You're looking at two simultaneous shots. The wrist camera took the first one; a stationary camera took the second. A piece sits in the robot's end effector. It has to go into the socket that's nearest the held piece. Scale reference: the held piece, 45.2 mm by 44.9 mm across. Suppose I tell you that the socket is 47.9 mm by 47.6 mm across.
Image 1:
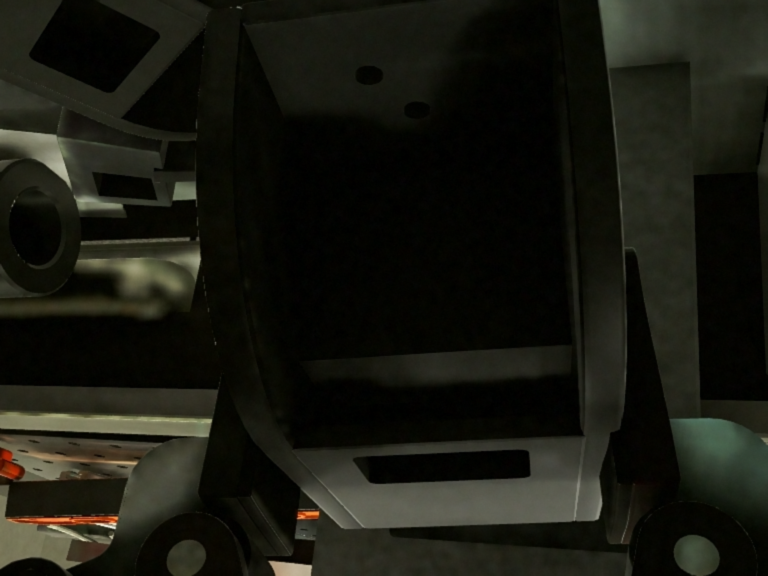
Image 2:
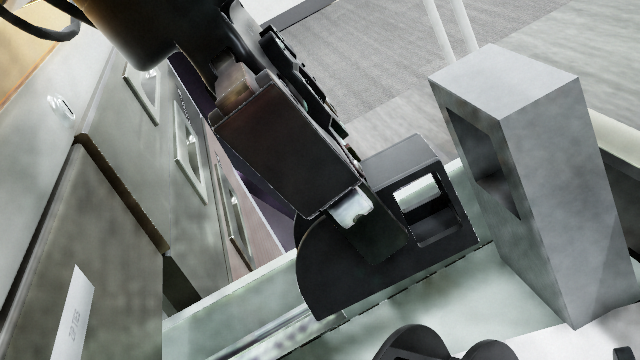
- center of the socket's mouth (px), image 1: x=513, y=423
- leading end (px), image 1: x=462, y=401
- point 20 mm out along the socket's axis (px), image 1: x=496, y=394
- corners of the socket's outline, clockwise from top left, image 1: x=411, y=315, x=634, y=313, x=635, y=554, x=388, y=536
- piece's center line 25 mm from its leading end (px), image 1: x=449, y=351
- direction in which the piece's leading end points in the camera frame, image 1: [0.16, 0.43, 0.89]
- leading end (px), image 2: x=448, y=184
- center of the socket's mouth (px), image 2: x=481, y=161
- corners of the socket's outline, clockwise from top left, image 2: x=444, y=106, x=489, y=135, x=521, y=221, x=475, y=182
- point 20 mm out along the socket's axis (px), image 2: x=445, y=181
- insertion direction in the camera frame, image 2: [0.88, -0.48, 0.02]
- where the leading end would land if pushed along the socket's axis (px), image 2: x=486, y=163
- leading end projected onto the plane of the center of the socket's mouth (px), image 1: x=483, y=431

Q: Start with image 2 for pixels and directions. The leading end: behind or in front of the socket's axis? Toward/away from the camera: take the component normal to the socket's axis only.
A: in front

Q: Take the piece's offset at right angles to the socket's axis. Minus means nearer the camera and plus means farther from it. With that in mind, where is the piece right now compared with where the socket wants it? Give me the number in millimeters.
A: -6.1 mm

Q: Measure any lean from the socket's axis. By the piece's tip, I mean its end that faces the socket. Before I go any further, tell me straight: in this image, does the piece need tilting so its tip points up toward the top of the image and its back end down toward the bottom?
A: Yes

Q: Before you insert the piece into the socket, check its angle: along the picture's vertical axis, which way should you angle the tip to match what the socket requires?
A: Up

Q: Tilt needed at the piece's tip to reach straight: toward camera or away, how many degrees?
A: Away, 7°

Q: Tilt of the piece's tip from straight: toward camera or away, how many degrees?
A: Toward, 7°

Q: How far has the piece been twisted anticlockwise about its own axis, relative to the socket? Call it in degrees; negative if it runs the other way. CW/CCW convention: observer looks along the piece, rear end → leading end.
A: 7

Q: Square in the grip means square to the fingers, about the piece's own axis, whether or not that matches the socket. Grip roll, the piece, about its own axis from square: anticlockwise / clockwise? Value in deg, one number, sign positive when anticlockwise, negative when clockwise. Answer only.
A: 1

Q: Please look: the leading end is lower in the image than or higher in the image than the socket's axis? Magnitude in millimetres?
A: 1.7 mm lower
